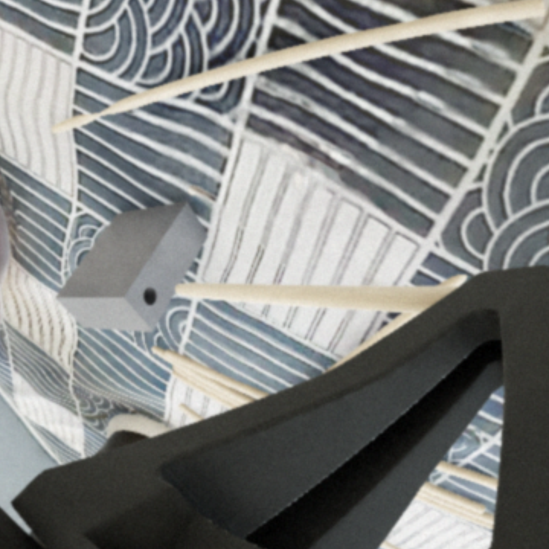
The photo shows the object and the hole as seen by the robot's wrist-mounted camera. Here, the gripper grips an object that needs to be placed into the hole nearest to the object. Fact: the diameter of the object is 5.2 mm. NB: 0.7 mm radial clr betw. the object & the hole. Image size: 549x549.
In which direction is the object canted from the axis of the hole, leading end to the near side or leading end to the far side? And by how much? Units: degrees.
far side, 22°

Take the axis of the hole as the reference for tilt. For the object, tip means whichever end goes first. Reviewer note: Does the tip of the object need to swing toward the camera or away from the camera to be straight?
The tip needs to swing 22° toward the camera.

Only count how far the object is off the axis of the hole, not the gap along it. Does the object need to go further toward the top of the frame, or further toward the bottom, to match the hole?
Further toward the bottom

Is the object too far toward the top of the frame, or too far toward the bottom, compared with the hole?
Too far toward the top

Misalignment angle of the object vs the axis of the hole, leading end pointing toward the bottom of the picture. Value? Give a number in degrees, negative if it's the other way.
-2

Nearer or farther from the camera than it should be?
farther

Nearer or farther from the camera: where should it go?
nearer

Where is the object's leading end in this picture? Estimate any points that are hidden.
(178, 289)

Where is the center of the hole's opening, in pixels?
(150, 296)

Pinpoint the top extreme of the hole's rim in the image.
(149, 287)

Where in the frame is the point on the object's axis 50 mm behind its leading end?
(259, 293)

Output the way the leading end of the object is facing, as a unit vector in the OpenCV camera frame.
[-0.61, 0.06, 0.79]

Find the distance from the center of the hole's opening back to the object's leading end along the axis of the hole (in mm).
9.9 mm

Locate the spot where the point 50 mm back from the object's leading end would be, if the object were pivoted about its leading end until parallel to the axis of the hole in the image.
(303, 284)

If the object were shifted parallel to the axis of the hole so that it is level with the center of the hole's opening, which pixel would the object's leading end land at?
(158, 289)
